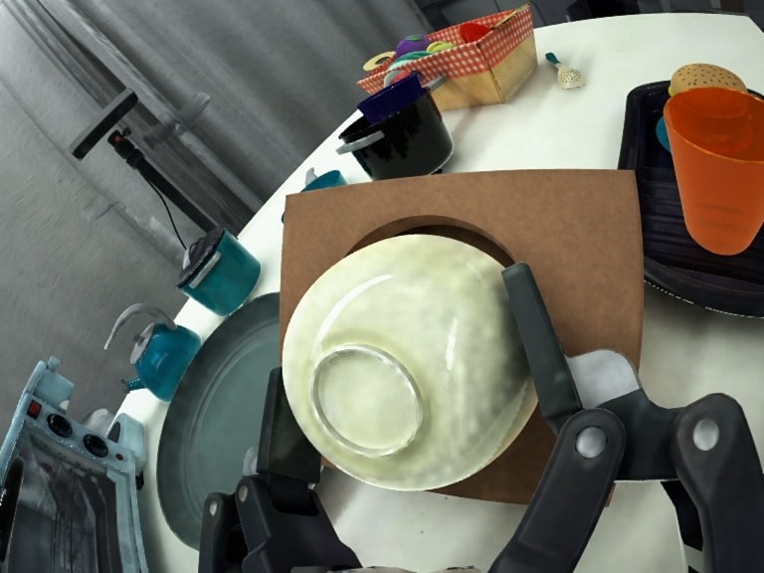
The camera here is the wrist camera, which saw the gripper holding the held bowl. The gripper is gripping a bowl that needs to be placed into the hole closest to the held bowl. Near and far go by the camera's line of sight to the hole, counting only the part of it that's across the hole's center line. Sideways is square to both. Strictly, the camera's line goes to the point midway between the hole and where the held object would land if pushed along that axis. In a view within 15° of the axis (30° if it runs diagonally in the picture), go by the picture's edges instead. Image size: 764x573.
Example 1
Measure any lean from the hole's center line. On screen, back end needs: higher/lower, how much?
Higher, 5.3°

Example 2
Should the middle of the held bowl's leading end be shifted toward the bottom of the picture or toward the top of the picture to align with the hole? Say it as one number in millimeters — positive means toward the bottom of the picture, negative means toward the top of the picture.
-10.6

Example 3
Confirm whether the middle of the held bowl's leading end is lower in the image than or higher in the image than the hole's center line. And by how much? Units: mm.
10.6 mm lower

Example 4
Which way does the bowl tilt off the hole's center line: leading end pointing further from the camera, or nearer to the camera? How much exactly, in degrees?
3.8° nearer

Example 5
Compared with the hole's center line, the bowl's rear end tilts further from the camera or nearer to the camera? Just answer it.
further
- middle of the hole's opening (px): (420, 325)
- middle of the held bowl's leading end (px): (416, 359)
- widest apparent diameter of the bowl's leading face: 241 px
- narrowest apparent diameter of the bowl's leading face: 223 px
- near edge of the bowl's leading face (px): (537, 312)
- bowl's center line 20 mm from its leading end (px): (391, 380)
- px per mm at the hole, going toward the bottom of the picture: 2.7
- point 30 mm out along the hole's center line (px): (388, 333)
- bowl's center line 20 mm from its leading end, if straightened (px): (392, 372)
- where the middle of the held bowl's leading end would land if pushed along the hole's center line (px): (428, 352)
